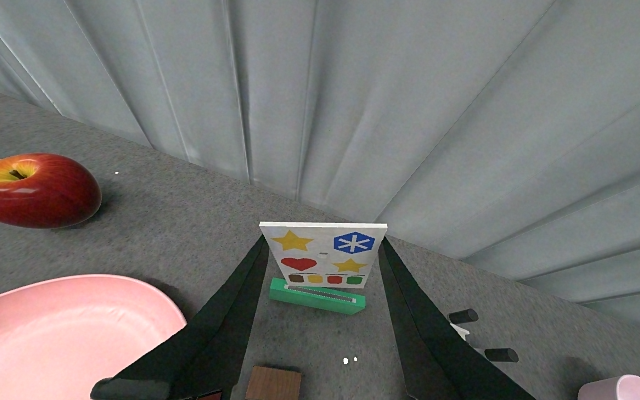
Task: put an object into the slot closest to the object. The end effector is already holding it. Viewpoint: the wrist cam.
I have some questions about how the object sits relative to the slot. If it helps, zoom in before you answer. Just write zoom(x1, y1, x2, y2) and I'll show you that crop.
zoom(260, 180, 480, 400)
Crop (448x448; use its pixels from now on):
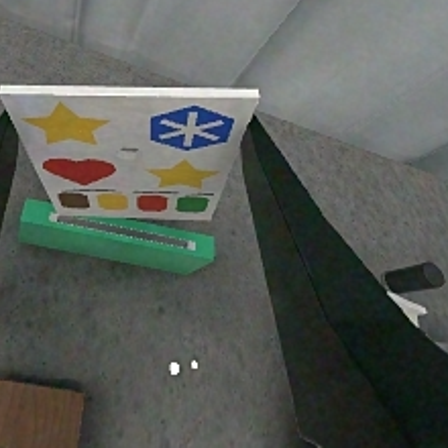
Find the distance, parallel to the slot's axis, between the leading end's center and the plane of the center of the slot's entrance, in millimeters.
Hard to tell from this far: roughly 16 to 41 mm. A closer look would help.
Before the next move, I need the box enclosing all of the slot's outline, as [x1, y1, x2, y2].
[56, 214, 188, 248]
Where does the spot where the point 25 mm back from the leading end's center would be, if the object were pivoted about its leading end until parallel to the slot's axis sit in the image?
x=147, y=198
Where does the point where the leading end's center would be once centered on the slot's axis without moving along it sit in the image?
x=138, y=214
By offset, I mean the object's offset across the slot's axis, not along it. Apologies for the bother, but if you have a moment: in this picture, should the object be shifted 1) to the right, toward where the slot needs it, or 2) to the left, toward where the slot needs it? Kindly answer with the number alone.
1
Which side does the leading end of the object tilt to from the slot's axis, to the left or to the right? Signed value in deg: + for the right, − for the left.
14.7
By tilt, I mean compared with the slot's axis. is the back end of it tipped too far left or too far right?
left
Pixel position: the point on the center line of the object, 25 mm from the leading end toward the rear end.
x=132, y=195
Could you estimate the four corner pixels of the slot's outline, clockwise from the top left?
x=58, y=214, x=188, y=241, x=188, y=248, x=56, y=221
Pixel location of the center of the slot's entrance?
x=123, y=231
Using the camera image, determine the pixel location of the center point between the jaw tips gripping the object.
x=129, y=111
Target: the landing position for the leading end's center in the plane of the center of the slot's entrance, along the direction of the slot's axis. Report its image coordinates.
x=119, y=232
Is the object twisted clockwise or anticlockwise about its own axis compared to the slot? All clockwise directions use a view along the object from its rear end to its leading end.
anticlockwise
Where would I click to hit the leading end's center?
x=133, y=214
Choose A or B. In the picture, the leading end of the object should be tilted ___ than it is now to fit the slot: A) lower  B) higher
B
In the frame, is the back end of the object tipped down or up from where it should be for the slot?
up
